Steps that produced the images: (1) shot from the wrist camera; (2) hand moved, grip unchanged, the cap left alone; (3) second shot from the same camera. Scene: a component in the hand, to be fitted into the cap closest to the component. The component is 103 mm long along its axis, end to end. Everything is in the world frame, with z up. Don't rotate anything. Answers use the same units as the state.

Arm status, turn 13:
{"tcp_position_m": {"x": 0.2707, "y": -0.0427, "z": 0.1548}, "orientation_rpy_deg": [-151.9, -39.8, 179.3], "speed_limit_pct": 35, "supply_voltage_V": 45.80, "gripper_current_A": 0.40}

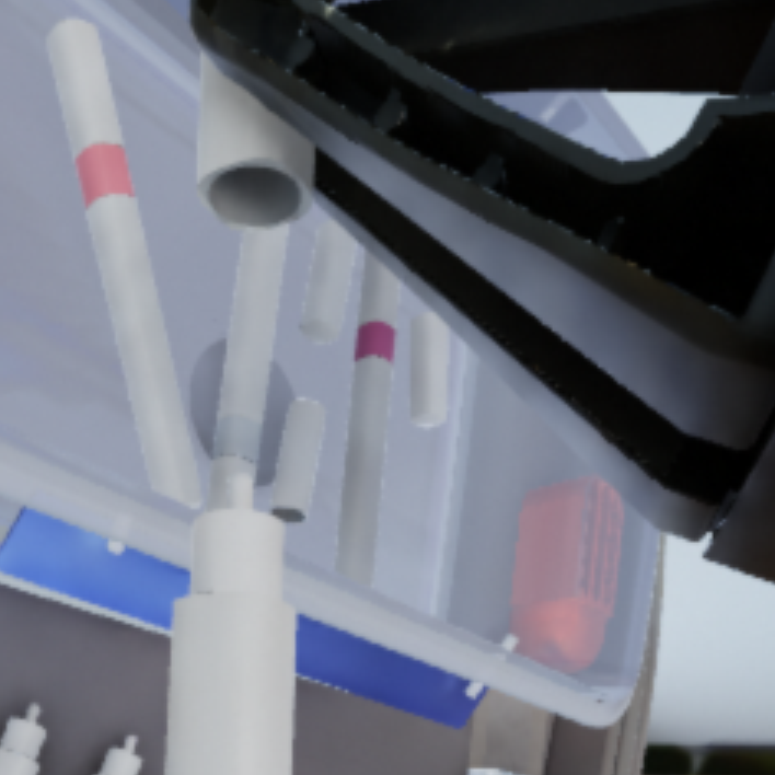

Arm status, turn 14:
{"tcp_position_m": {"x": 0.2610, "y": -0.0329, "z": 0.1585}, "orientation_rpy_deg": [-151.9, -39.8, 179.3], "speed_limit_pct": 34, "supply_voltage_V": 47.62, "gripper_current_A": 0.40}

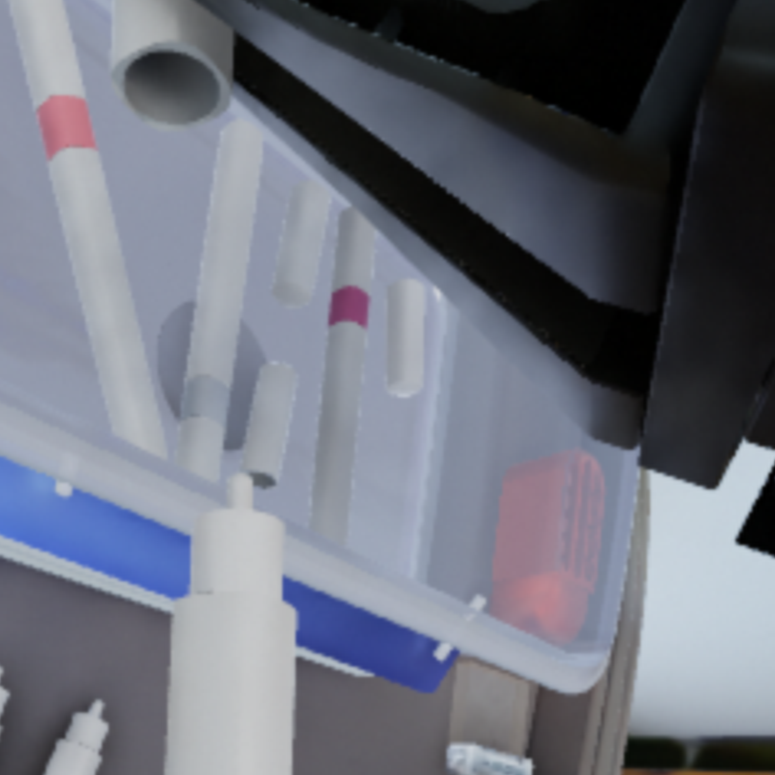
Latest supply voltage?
47.62 V

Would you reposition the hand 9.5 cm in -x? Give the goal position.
{"x": 0.1660, "y": -0.0329, "z": 0.1585}

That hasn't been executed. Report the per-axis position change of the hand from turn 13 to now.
{"x": -0.0097, "y": 0.0098, "z": 0.0037}
